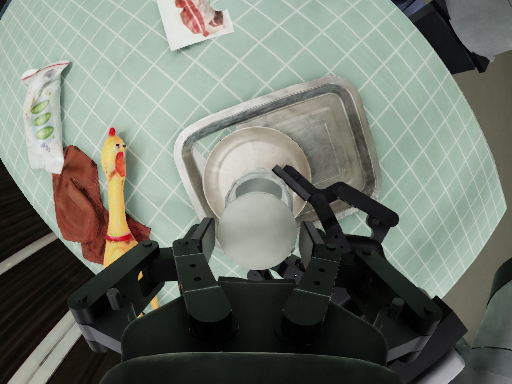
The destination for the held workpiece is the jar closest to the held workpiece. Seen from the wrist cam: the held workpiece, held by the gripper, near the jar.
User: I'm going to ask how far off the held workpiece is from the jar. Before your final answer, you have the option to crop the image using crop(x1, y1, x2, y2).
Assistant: crop(180, 100, 330, 250)
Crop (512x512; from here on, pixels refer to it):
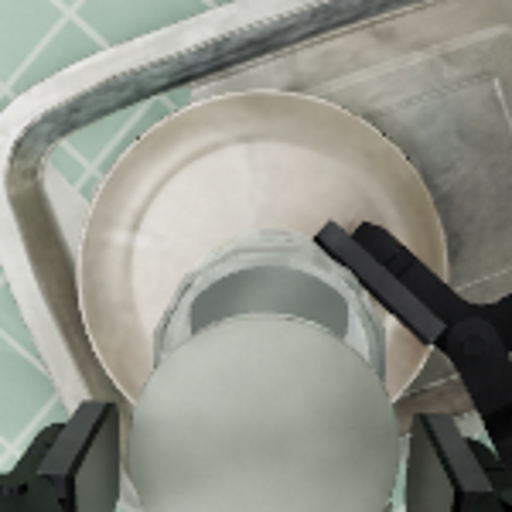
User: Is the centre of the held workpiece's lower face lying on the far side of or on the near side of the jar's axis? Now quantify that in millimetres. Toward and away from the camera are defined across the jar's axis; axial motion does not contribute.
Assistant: 15.4 mm to the far side
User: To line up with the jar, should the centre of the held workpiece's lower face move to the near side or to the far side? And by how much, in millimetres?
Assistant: 15.4 mm to the near side
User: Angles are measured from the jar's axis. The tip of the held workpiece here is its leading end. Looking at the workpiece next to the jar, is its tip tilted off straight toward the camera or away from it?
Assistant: Its tip is tilted off away from the camera.
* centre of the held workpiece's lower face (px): (272, 446)
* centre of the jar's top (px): (270, 364)
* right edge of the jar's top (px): (379, 358)
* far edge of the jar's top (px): (275, 464)
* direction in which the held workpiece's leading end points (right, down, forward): [0.01, -0.05, 1.00]
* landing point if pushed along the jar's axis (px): (271, 433)
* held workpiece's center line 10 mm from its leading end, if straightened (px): (273, 466)
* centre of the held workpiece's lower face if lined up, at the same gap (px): (270, 375)
